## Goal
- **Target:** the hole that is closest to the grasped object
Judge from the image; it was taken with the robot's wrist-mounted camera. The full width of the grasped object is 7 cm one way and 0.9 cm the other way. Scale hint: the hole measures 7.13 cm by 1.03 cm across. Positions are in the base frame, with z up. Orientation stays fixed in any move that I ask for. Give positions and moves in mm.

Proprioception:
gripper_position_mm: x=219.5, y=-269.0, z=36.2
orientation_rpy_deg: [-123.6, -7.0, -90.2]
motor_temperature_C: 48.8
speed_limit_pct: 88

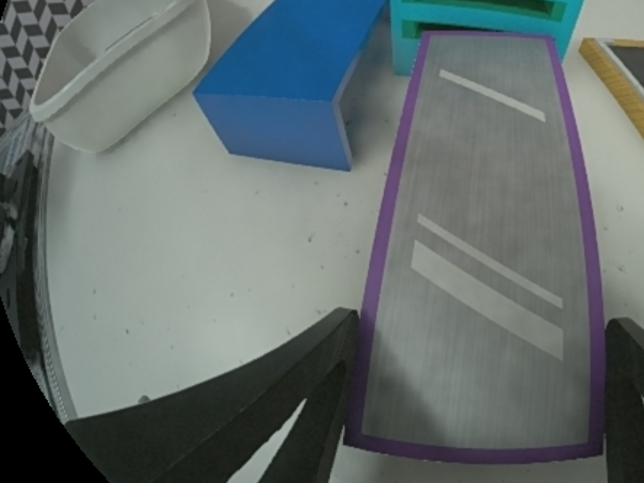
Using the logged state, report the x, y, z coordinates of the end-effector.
x=219.5, y=-269.0, z=36.2
